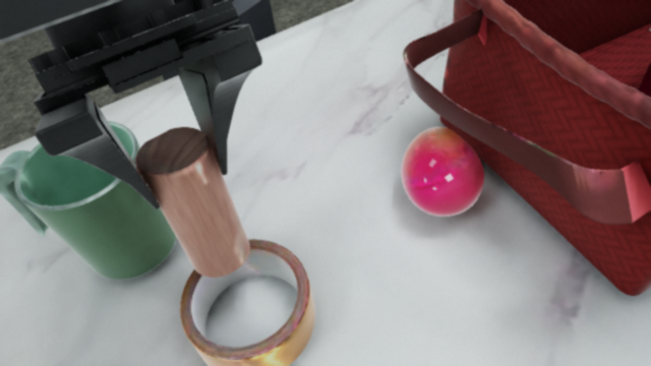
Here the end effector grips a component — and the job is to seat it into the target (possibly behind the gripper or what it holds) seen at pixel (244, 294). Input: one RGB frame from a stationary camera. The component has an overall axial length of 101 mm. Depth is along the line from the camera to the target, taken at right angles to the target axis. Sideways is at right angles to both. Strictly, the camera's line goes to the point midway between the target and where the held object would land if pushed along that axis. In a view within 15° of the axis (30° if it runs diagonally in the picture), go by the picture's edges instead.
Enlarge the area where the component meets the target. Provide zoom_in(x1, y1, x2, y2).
zoom_in(110, 86, 390, 366)
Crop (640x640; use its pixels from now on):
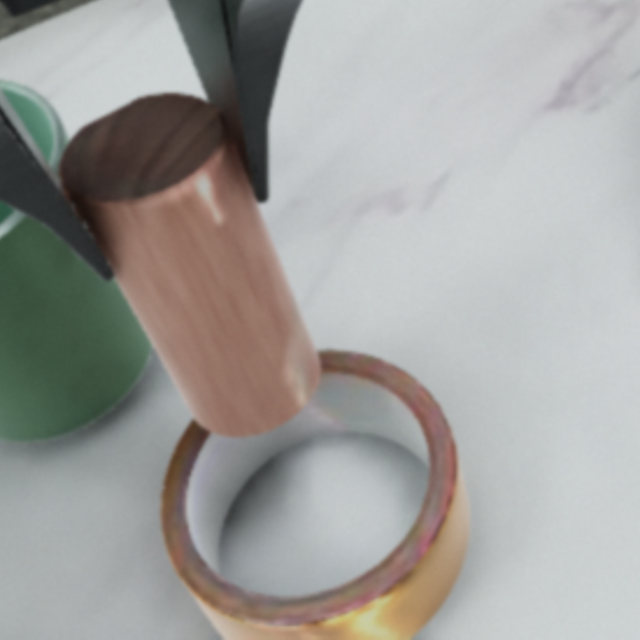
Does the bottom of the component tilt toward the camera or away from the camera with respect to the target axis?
toward
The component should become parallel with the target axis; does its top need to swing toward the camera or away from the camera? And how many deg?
4° toward
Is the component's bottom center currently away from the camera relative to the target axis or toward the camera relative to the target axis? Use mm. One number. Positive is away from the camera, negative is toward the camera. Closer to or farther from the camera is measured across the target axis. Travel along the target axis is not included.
+30.6
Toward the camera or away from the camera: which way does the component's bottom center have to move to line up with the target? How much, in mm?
30.6 mm toward
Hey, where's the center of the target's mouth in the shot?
(307, 476)
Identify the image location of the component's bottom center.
(254, 381)
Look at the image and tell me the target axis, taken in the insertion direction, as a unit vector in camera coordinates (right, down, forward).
[0.10, 0.66, 0.75]
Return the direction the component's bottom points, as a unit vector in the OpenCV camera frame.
[0.12, 0.70, 0.70]
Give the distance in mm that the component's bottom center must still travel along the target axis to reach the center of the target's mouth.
15.6 mm
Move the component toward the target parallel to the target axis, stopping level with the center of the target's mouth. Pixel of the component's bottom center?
(266, 407)
